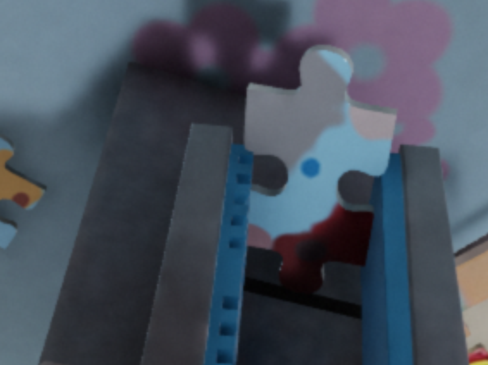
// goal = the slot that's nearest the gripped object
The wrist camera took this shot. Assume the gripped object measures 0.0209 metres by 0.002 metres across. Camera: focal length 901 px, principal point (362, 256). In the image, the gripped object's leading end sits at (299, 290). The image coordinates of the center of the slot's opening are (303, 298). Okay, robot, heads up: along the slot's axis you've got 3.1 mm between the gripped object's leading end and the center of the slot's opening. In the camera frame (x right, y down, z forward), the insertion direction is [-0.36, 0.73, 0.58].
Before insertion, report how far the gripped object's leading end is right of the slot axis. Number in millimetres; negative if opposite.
-1.1
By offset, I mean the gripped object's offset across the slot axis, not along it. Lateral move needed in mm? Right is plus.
1.1 mm
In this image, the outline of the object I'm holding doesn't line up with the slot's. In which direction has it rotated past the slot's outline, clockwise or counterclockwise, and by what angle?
Clockwise, 11°.
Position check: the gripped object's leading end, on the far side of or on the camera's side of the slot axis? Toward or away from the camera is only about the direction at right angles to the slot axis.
Camera's side
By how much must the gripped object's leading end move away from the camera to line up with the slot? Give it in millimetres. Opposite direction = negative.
2.3
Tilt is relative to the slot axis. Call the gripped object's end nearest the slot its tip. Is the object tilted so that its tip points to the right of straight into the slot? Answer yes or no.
yes
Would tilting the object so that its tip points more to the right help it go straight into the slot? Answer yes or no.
no
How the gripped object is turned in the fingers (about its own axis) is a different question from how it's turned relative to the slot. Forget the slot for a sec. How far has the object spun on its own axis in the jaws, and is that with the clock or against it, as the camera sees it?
9 degrees with the clock
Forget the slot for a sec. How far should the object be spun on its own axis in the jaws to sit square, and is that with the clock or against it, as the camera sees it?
9 degrees against the clock
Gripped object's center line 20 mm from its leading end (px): (312, 185)
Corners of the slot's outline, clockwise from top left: (238, 275), (365, 306), (367, 320), (237, 289)
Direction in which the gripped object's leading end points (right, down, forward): [-0.13, 0.79, 0.60]
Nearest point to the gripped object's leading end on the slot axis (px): (309, 284)
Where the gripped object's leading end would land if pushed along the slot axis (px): (293, 303)
